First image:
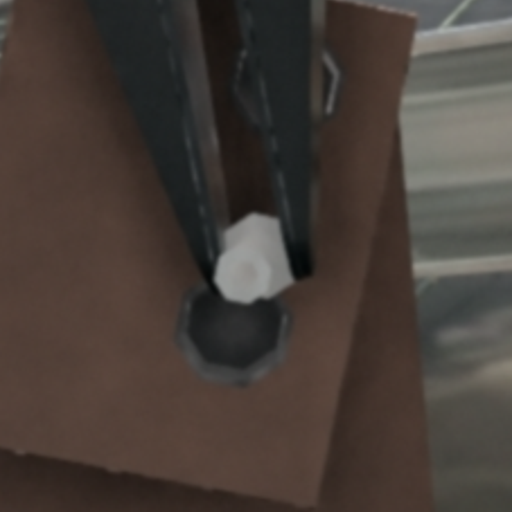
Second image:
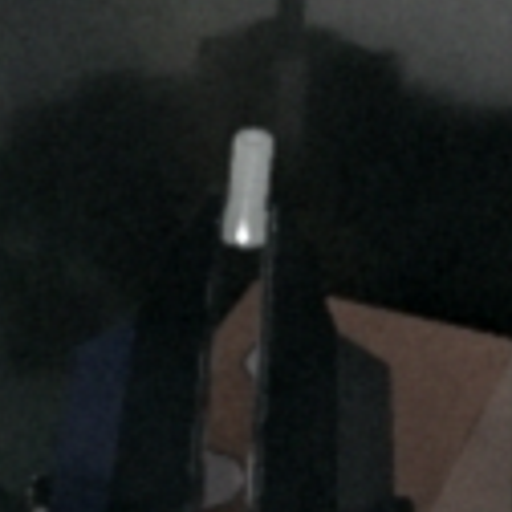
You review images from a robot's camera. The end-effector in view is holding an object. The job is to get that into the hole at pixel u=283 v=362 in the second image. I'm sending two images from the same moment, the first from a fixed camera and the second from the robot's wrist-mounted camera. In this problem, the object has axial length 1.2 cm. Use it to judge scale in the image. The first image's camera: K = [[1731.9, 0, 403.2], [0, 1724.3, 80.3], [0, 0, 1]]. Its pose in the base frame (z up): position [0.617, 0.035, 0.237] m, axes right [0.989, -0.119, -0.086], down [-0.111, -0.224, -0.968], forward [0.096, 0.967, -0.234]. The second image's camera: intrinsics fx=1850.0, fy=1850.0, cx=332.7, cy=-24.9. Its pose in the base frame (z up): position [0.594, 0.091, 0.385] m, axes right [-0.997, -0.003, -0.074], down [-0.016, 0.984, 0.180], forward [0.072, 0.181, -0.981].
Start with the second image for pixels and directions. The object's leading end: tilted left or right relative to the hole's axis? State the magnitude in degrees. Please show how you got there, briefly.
Leading end at (243,238)
10 mm back along its center line: (251,157)
If it were straight, that would be at (239,158)
The difference has a component of 11.9 px right
At about 9.52 px/mm, that's 11.9 / 9.52 = 1.2 mm
Its back end leans asin(1.2 / 10) = 7° that way, so its leading end points left
So: 7° left

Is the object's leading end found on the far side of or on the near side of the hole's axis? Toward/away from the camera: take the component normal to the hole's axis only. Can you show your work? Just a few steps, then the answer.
Leading end at (243,238), hole at (283,362)
Gap along the axis ≈ 22.0 mm
Pushed straight in, it lands at (250,401)
Its miss has a component of 37.6 px to the near side
Scale that way ≈ 5.53 px/mm
Offset = 37.6 / 5.53 = 6.8 mm
So: Near side

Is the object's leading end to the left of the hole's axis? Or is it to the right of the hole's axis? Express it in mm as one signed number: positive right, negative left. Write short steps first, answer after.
Leading end at (243,238), hole at (283,362)
Gap along the axis ≈ 22.0 mm
Pushed straight in, it lands at (250,401)
Its miss has a component of 34.5 px left
Scale that way ≈ 8.76 px/mm
Offset = 34.5 / 8.76 = 3.9 mm
So: -3.9
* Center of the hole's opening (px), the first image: (233,327)
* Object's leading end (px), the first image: (262,253)
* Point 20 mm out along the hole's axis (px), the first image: (232,355)
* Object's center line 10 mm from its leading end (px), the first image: (247,270)
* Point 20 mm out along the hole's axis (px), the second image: (278,216)
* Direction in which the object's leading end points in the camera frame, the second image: [-0.11, 0.91, 0.40]
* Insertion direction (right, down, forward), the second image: [0.02, 0.90, 0.44]
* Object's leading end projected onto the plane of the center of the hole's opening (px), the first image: (260,238)

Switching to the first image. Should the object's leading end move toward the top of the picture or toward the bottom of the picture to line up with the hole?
Down

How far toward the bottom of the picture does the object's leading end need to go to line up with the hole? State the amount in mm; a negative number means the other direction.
7.6

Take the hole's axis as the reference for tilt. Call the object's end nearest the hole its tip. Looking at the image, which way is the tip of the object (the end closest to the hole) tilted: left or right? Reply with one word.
right

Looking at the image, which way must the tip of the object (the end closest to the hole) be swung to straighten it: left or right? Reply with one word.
left
